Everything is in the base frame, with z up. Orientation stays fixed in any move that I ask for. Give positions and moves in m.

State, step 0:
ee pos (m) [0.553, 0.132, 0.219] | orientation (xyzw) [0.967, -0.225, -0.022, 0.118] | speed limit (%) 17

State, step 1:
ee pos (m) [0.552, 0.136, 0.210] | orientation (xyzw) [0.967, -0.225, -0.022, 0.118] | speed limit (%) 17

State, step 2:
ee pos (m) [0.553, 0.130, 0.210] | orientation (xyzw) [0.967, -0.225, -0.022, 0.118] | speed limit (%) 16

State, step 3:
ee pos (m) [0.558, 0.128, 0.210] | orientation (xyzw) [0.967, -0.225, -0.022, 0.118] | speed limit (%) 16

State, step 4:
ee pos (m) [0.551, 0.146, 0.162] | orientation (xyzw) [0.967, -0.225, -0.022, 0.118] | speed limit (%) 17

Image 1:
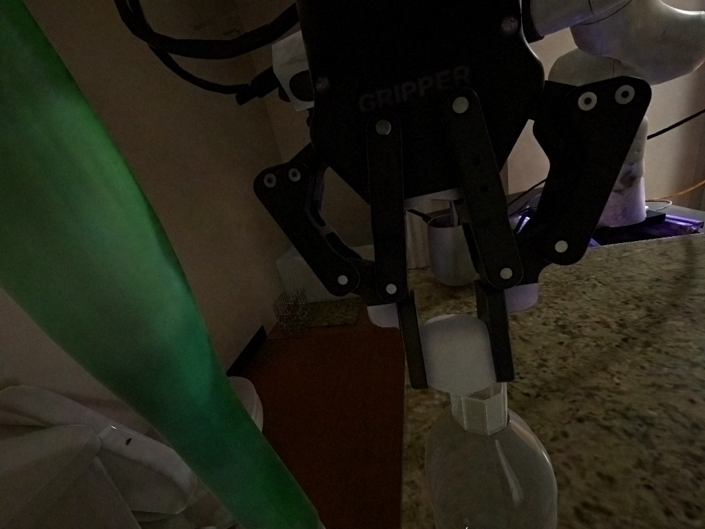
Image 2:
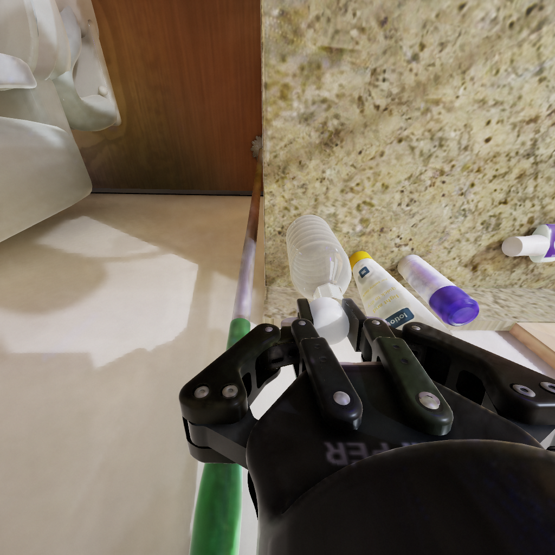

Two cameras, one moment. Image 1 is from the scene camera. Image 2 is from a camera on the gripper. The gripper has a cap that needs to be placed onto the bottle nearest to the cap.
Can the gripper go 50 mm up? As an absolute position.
[0.551, 0.146, 0.212]
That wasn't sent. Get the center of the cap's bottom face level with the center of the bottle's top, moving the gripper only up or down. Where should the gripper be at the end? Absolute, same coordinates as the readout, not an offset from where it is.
[0.551, 0.146, 0.156]
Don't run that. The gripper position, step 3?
[0.558, 0.128, 0.210]
